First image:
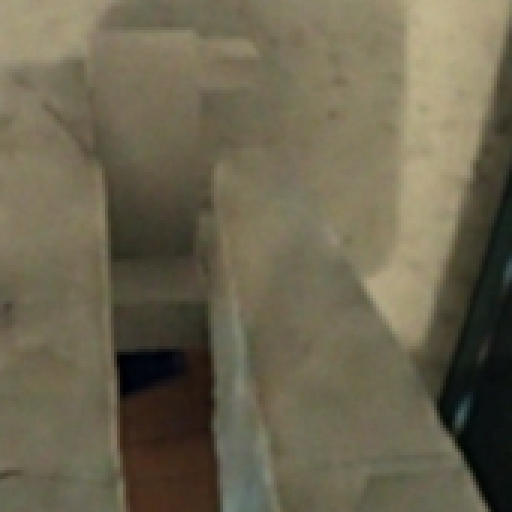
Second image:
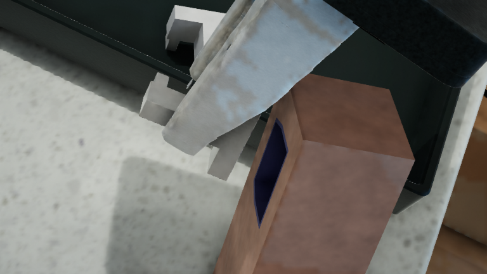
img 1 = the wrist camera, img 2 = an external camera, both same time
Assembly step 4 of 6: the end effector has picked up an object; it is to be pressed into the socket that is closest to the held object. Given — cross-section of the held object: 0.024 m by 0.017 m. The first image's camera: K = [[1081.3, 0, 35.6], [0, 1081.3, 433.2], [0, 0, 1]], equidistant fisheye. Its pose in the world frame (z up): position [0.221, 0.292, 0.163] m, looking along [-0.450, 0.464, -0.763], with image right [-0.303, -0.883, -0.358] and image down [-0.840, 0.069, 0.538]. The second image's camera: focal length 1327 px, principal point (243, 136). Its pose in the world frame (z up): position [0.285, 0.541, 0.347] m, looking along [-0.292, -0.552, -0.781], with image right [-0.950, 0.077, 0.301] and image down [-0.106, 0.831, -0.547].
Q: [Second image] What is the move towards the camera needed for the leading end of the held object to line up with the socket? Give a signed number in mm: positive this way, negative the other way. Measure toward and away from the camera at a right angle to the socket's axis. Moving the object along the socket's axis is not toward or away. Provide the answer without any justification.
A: +5.9
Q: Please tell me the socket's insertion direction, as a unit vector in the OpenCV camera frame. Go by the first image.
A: [0.23, 0.84, 0.49]
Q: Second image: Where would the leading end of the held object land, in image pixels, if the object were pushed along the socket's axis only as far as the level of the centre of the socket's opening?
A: (269, 137)
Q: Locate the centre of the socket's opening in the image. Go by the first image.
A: (97, 348)
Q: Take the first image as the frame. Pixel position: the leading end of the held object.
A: (171, 292)
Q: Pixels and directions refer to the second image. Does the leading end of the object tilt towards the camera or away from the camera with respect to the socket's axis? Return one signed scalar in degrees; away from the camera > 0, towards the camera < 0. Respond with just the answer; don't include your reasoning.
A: -5
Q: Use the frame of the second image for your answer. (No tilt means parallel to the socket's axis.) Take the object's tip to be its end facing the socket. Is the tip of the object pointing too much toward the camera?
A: Yes
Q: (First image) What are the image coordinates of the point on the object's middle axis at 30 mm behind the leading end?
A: (172, 37)
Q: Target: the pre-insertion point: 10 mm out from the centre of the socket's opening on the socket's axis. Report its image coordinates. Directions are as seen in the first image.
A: (79, 273)
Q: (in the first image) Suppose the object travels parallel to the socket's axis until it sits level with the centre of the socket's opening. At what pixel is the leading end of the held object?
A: (181, 347)
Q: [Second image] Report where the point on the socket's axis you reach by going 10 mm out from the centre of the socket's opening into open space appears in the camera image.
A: (234, 163)
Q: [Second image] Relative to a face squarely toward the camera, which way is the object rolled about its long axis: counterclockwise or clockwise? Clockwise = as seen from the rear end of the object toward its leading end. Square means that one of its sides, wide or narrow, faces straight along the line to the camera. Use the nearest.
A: Clockwise
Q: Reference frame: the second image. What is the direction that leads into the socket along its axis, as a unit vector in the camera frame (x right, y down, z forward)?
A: [0.95, 0.17, 0.25]
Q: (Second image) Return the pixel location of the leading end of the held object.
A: (245, 133)
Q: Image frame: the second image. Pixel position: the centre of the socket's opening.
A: (269, 169)
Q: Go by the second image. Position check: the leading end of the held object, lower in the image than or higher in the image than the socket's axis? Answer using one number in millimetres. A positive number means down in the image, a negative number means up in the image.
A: -8.9
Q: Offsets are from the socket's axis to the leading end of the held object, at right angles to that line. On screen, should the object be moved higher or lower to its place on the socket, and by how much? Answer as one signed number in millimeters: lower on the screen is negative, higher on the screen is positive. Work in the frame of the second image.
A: -8.9 mm
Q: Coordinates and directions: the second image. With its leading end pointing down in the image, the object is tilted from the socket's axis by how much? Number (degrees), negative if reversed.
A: +12
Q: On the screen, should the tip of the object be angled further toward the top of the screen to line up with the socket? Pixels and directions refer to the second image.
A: Yes
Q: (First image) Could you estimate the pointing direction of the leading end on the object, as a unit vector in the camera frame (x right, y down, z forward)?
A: [0.05, 0.80, 0.60]
